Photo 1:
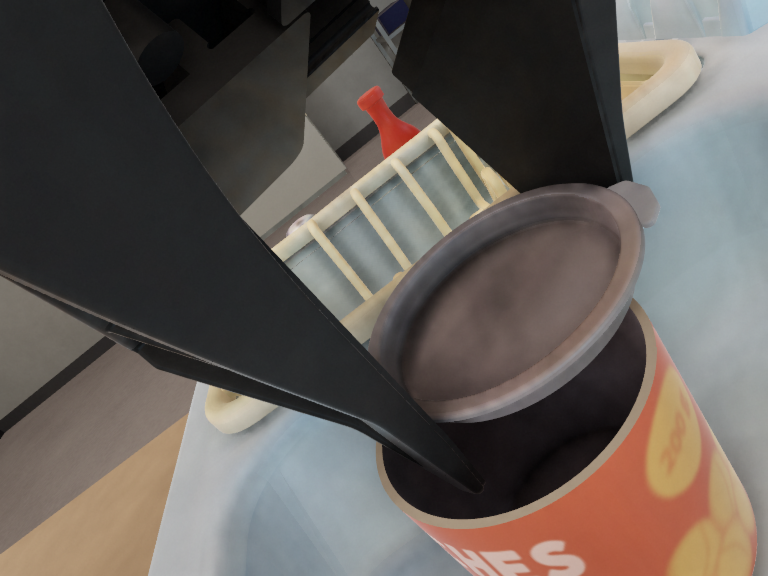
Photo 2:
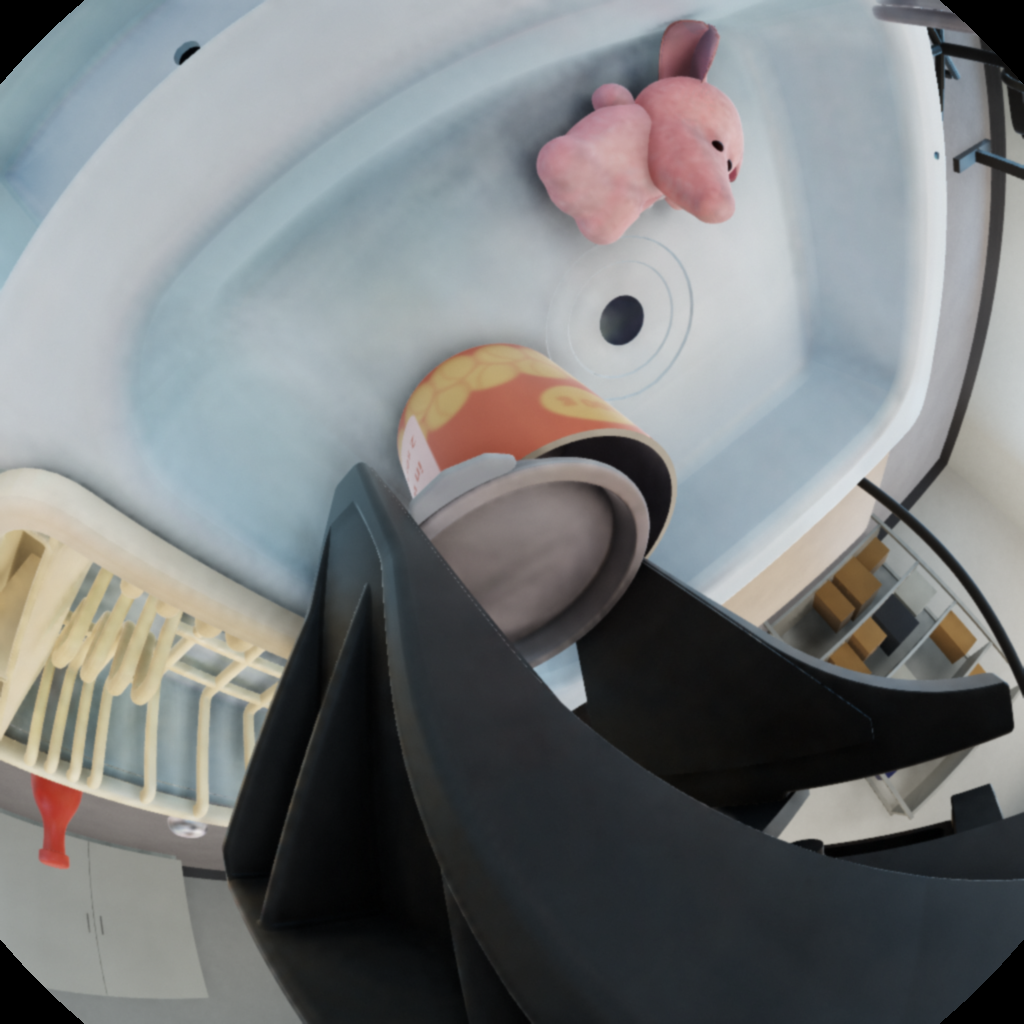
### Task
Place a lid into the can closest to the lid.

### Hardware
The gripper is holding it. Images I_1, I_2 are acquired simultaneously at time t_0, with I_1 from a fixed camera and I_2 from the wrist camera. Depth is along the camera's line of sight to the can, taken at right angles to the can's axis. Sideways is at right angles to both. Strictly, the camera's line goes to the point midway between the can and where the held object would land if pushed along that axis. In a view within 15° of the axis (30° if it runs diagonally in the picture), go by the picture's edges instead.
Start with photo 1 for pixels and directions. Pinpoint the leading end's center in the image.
[505, 312]

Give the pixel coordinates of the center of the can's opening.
[499, 385]

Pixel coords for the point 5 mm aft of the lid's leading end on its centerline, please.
[494, 297]

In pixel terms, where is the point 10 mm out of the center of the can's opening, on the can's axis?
[473, 353]

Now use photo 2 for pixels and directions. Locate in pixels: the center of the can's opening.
[570, 544]

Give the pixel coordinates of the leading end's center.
[502, 572]

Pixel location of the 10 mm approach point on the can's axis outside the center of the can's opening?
[590, 573]

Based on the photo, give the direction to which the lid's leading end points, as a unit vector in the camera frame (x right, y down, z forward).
[-0.43, -0.60, 0.67]

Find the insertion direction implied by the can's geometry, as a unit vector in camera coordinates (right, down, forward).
[-0.38, -0.61, 0.69]

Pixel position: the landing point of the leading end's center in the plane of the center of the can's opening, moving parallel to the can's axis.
[497, 561]

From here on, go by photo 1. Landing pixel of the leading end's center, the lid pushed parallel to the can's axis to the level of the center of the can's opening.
[513, 323]

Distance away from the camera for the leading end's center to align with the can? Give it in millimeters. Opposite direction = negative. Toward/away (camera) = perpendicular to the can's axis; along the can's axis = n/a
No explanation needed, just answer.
-15.3

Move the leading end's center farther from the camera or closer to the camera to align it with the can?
Closer

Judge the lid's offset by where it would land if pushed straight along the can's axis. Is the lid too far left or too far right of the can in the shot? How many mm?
Right, 10.4 mm

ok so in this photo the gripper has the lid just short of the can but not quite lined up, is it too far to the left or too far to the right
too far to the right

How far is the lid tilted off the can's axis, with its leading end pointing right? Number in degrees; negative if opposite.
2

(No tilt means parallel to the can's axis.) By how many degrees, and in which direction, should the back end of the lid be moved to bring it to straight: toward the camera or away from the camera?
3°, away from the camera

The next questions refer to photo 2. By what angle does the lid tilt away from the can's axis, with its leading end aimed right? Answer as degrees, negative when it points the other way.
-3
